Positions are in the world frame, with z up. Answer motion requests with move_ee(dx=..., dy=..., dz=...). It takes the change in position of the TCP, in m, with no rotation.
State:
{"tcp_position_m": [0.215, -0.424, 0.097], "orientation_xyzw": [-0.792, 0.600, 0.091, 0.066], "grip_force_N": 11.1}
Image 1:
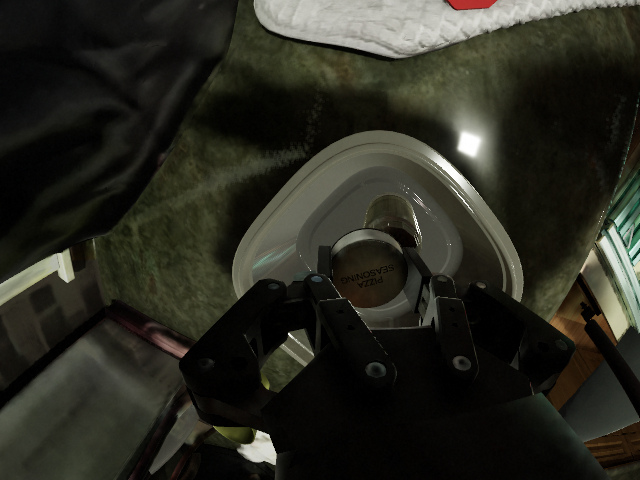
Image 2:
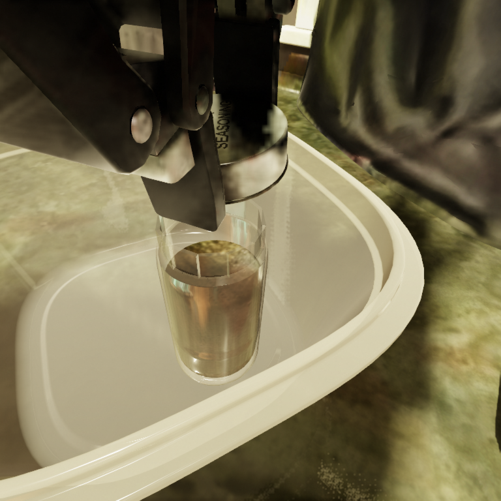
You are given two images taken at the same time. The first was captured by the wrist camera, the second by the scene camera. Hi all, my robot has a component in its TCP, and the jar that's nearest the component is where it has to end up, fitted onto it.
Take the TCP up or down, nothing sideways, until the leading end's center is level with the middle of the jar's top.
move_ee(dx=0.000, dy=0.000, dz=-0.014)

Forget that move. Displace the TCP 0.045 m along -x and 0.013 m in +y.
move_ee(dx=-0.045, dy=0.013, dz=0.000)
